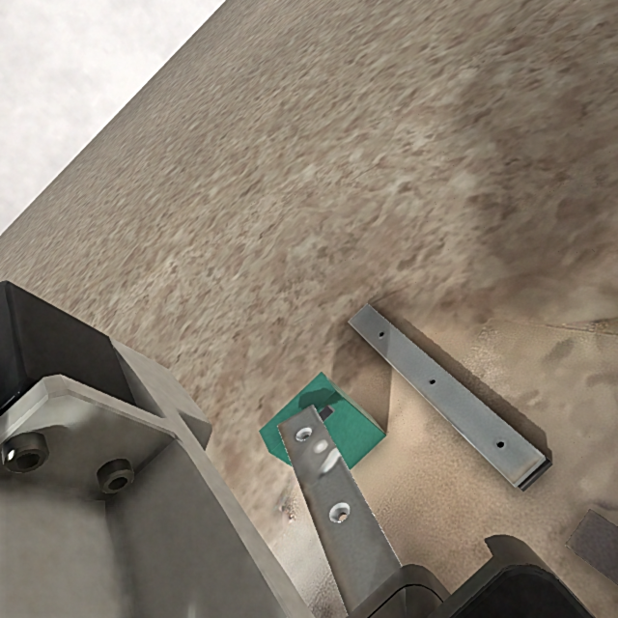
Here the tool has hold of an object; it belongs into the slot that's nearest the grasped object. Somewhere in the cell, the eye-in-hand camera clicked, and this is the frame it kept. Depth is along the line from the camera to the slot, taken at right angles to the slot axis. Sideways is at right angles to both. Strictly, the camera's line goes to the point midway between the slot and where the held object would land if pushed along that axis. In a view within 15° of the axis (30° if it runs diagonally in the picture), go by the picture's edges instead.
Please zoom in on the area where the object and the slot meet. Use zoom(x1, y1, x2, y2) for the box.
zoom(190, 330, 390, 530)
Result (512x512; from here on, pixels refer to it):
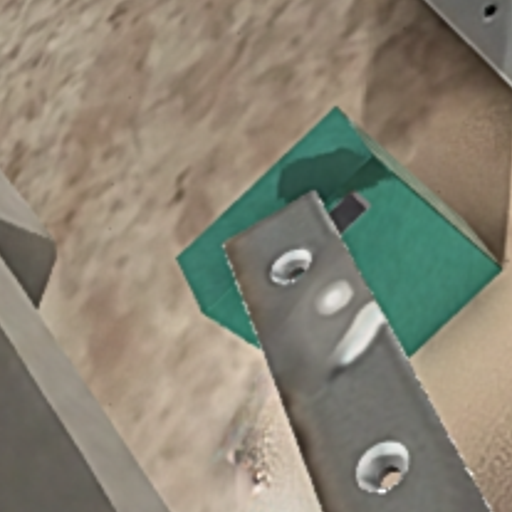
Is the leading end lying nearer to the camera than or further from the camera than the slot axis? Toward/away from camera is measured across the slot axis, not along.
Nearer
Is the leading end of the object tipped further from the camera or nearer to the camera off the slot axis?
Further
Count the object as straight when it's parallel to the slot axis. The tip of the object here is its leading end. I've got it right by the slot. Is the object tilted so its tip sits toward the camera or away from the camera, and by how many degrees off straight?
Tip away from the camera, 13.4°
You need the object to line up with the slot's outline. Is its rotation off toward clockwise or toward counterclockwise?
It's off toward clockwise.
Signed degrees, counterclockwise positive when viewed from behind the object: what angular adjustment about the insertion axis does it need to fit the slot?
+15.5
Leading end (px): [271, 222]
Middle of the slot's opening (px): [316, 240]
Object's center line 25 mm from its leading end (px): [300, 284]
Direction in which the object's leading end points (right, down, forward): [-0.26, -0.29, 0.92]
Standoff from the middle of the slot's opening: 2.6 mm
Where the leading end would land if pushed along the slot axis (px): [267, 214]
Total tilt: 13.8°
